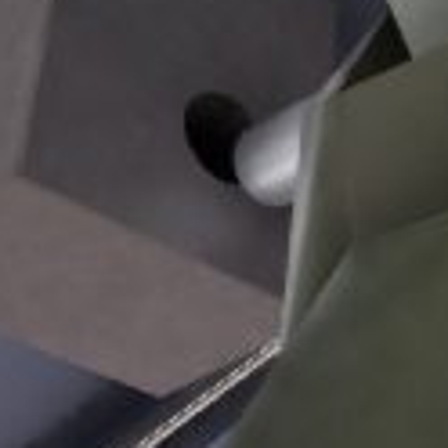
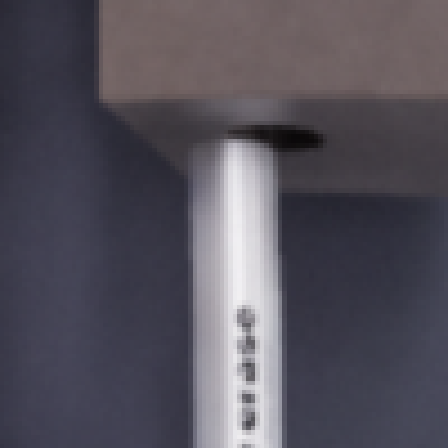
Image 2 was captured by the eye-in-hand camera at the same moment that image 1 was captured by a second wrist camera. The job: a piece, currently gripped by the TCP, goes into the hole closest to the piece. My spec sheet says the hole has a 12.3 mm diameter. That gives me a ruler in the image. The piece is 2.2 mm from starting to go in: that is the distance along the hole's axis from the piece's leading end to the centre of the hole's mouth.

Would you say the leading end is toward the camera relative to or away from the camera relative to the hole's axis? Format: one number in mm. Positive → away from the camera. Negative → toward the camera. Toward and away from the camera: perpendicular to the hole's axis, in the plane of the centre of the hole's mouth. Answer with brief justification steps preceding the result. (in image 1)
Image 1: leading end at (264, 168), hole at (224, 137)
Image 2: leading end at (231, 149), hole at (274, 138)
Let g be the gap along the axis, d the offset away from image 1's camera, and s the offset downward in image 1
s ≈ 5.6 mm
In image 1 it looks 2.2 mm out along the axis: 0.76 g + 0.65 d - 0.01 s = 2.2
In image 2 it looks 1.5 mm out along the axis: 0.97 g + 0.22 d - 0.14 s = 1.5
Solving: g = 2.1 mm, d = 1.0 mm
Final answer: 1.0
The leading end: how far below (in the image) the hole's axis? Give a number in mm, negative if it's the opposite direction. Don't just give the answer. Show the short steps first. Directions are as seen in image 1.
Leading end at (264, 168), hole at (224, 137)
Gap along the axis ≈ 2.2 mm
Pushed straight in, it lands at (251, 175)
Its miss has a component of 46.2 px down in the image
Scale that way ≈ 8.2 px/mm
Offset = 46.2 / 8.2 = 5.6 mm
Final answer: 5.6
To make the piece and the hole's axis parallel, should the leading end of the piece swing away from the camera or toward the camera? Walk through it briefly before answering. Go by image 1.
Leading end at (264, 168)
10 mm back along its center line: (318, 140)
If it were straight, that would be at (323, 136)
The difference has a component of 5.6 px toward the camera
At about 5.34 px/mm, that's 5.6 / 5.34 = 1.0 mm
Its tail end leans asin(1.0 / 10) = 6° that way, so its leading end points away from the camera
Final answer: Toward
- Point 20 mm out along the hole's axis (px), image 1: (342, 70)
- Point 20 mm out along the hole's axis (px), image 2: (273, 294)
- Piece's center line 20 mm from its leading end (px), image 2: (236, 304)
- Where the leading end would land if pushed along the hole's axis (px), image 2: (231, 131)
